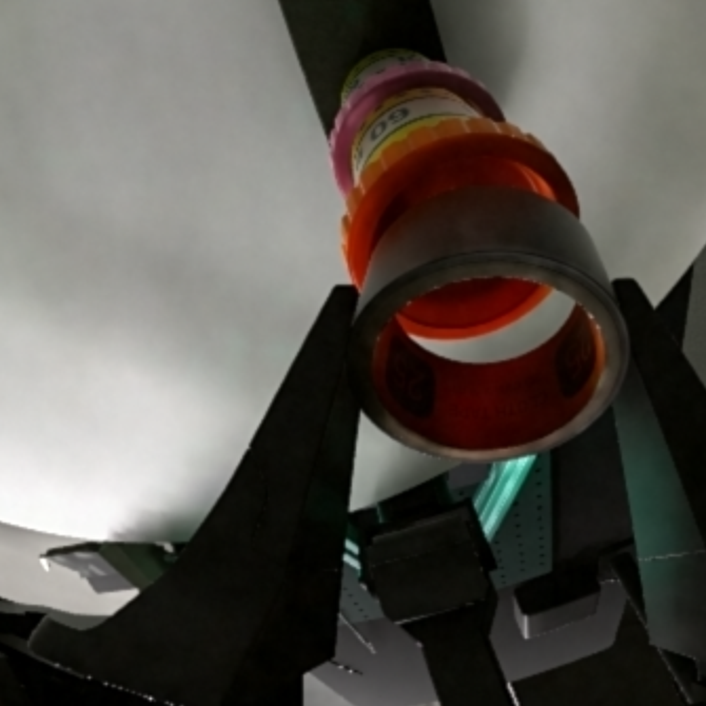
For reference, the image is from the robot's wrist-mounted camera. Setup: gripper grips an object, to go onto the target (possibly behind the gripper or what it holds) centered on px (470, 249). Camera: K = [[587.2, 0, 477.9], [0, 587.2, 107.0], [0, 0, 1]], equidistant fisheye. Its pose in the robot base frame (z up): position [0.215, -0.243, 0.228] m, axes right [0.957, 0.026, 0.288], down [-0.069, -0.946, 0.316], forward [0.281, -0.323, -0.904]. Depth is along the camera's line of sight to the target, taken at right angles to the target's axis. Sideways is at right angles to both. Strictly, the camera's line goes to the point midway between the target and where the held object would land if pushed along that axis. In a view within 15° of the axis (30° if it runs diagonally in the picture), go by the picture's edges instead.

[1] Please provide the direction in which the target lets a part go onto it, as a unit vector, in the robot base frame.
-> [0.00, 0.00, -1.00]

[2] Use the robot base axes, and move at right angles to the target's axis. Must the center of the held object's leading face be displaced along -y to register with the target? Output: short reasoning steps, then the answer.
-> Move right ≈ 1.3 mm, along [0.92, 0.40, 0.00]
Move farther from the camera ≈ -5.1 mm, along [0.40, -0.92, 0.00]
y: 1.3 × 0.4 + -5.1 × -0.92 = 5.2 mm
Final answer: no

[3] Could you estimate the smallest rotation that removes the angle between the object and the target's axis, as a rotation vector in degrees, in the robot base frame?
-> [4, 15, 0]

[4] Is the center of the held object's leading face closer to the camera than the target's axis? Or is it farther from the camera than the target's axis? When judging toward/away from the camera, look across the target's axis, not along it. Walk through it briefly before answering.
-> Leading end at [484, 290], target at [470, 249]
Gap along the axis ≈ 7.3 mm
Pushed straight on, it lands at [474, 270]
Its miss has a component of 19.5 px farther from the camera
Scale that way ≈ 3.86 px/mm
Offset = 19.5 / 3.86 = 5.1 mm
Final answer: farther

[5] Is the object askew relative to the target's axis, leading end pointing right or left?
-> right

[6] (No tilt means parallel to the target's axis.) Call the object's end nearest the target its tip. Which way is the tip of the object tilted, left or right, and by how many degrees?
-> Right, 12 degrees

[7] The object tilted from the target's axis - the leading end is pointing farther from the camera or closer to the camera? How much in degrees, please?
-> 10 deg farther

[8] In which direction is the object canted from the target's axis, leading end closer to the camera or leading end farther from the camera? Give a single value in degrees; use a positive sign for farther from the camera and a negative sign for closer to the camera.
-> +10

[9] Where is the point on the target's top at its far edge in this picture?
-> [511, 327]
